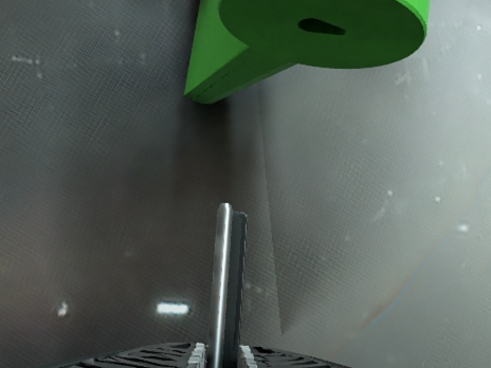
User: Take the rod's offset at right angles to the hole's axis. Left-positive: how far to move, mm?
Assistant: -10 mm
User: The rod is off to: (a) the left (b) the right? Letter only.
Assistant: a
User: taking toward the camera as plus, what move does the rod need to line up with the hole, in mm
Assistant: +2 mm
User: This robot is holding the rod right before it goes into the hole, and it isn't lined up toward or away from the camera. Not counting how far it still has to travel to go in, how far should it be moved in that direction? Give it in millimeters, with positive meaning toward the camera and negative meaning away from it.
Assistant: +2 mm
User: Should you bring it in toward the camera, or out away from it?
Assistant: In toward the camera
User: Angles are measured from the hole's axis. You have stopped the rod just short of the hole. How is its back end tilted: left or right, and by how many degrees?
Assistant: Right, 4.6°
